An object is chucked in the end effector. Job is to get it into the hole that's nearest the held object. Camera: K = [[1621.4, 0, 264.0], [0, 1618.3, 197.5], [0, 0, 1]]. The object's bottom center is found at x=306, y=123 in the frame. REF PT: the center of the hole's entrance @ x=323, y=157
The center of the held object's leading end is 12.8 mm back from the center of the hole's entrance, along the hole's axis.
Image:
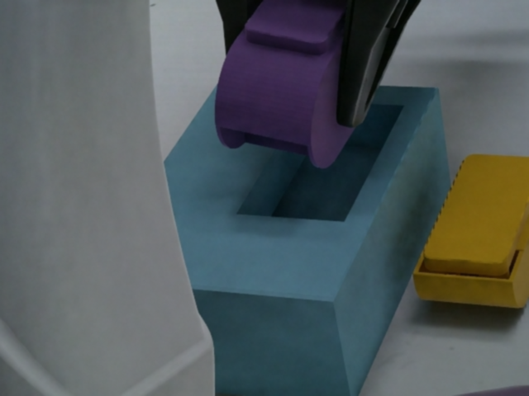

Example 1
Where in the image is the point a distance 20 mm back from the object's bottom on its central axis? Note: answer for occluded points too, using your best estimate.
x=302, y=73

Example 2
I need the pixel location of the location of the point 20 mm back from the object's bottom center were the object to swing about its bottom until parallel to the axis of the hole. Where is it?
x=296, y=70

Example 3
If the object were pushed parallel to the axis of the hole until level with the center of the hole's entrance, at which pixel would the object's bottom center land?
x=312, y=156

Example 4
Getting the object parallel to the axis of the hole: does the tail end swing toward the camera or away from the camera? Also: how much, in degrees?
away, 7 degrees

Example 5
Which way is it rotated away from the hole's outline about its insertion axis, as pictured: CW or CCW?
CW

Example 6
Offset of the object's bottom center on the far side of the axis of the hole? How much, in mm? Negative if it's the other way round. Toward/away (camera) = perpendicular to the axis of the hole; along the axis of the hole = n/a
2

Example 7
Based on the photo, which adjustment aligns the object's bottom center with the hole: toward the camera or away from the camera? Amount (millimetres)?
toward, 2 mm

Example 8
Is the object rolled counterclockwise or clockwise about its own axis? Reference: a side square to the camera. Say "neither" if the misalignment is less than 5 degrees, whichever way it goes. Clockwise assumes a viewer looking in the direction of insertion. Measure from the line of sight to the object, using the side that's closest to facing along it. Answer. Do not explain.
clockwise

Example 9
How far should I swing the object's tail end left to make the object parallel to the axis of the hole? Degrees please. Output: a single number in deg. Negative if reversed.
5
